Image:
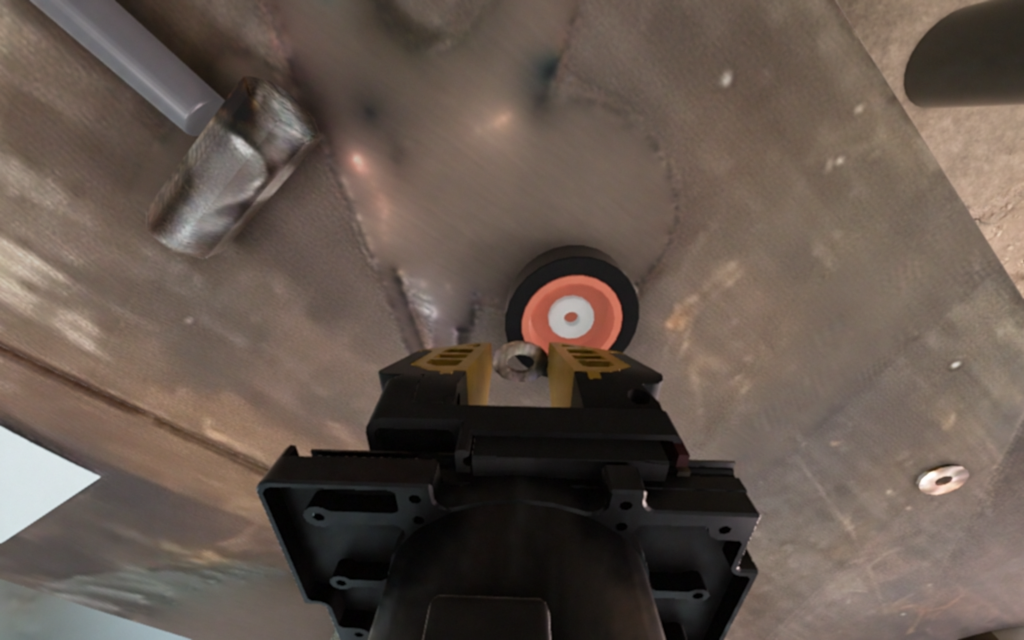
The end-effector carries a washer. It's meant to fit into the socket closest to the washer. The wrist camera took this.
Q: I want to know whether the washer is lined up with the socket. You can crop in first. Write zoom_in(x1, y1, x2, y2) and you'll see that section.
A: zoom_in(330, 180, 640, 490)
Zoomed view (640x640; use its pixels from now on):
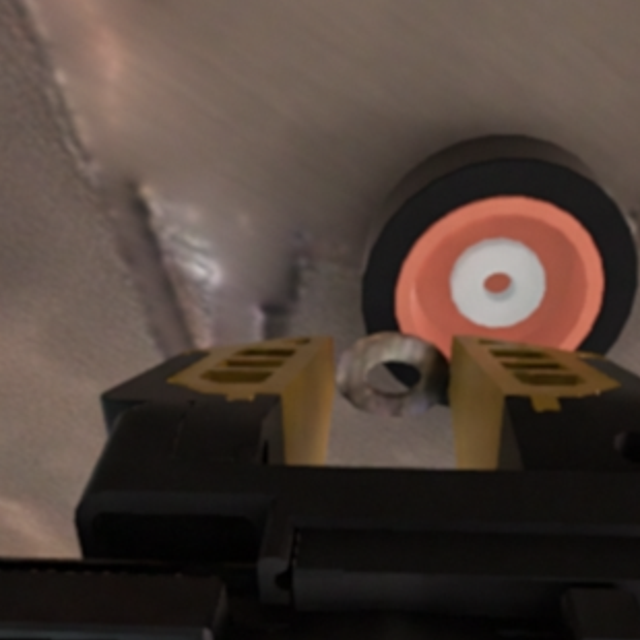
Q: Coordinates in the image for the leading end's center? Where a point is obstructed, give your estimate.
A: (393, 373)
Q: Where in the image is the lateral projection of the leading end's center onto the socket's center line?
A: (510, 345)
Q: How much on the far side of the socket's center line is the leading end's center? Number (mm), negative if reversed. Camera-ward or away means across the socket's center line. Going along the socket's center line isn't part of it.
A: 4.5
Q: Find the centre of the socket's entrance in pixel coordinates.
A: (499, 298)
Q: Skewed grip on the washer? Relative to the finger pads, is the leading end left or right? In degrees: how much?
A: Can't tell exactly from this view: probably between 22° left and 32° right. I'd look again from closer, or from another side.
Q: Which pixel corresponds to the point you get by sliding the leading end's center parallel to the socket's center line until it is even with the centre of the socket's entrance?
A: (394, 325)
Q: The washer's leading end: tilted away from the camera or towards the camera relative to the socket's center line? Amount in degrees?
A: 12° towards
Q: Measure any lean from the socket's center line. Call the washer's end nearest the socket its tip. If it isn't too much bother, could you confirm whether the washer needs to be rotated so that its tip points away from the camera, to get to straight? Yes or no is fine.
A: Yes
